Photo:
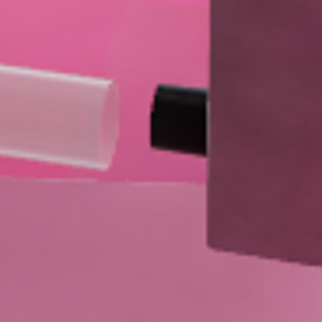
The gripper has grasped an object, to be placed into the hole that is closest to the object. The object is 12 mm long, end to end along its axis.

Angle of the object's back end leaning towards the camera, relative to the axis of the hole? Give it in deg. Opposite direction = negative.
0
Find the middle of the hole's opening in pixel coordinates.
[109, 125]
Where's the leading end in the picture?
[156, 116]
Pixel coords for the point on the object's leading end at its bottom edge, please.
[153, 150]
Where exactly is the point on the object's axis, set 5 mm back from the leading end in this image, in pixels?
[202, 122]
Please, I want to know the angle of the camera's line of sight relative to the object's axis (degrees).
79°
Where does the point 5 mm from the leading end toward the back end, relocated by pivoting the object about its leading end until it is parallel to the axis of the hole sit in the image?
[202, 123]
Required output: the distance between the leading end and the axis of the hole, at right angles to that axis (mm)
1.7 mm
